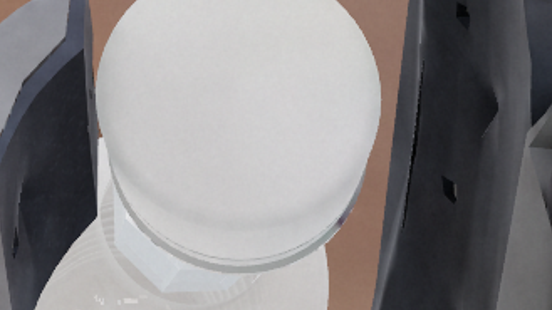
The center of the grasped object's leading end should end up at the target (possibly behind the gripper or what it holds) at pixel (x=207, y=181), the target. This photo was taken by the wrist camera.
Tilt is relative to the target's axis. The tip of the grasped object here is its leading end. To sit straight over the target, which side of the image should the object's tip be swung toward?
Left
